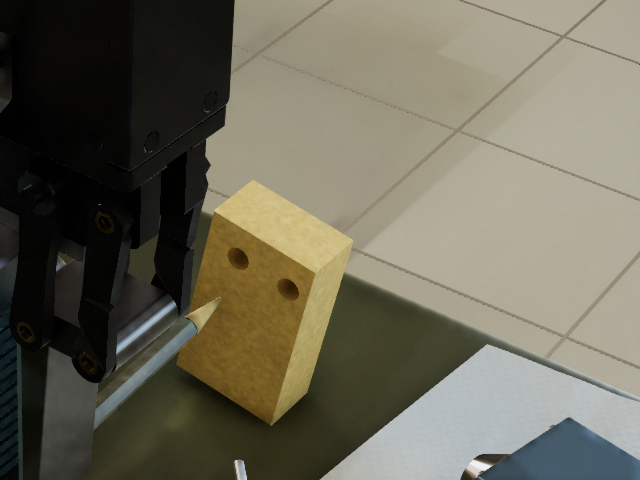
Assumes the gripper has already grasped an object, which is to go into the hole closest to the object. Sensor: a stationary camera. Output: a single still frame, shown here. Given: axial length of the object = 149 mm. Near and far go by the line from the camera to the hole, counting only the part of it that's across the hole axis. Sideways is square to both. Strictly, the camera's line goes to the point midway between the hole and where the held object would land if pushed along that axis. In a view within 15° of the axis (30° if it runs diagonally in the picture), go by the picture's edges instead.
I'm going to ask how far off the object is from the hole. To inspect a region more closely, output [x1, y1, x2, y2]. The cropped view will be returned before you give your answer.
[140, 220, 300, 380]
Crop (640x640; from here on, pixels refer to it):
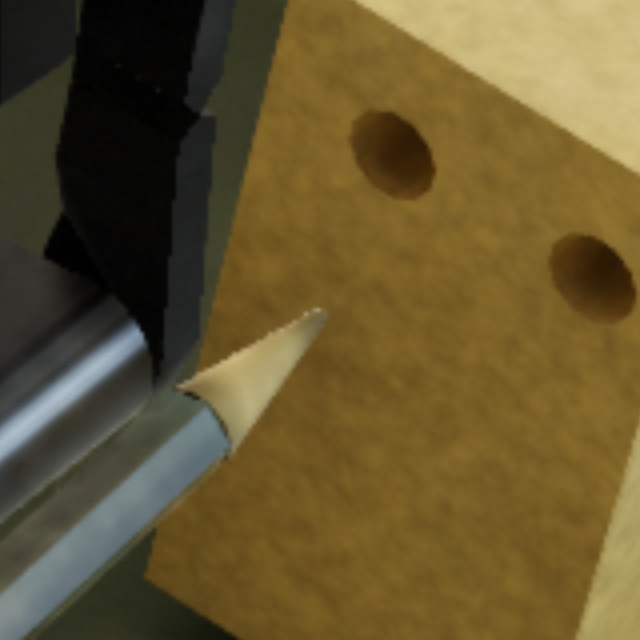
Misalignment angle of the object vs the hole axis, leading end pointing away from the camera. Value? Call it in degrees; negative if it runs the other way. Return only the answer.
-5
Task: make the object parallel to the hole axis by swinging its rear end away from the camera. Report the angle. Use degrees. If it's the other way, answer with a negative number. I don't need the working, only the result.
-5
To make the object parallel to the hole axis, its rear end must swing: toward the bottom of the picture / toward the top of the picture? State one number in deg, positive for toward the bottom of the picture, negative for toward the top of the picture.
-2
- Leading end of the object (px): (324, 312)
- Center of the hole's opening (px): (392, 155)
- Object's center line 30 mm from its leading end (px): (85, 530)
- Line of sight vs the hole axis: 47°
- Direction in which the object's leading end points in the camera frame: [0.56, -0.52, 0.64]
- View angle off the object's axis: 53°
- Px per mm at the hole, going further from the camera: 8.9
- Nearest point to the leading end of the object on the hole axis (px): (293, 235)
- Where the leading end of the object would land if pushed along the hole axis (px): (422, 230)
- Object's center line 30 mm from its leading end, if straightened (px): (93, 503)
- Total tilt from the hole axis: 6°
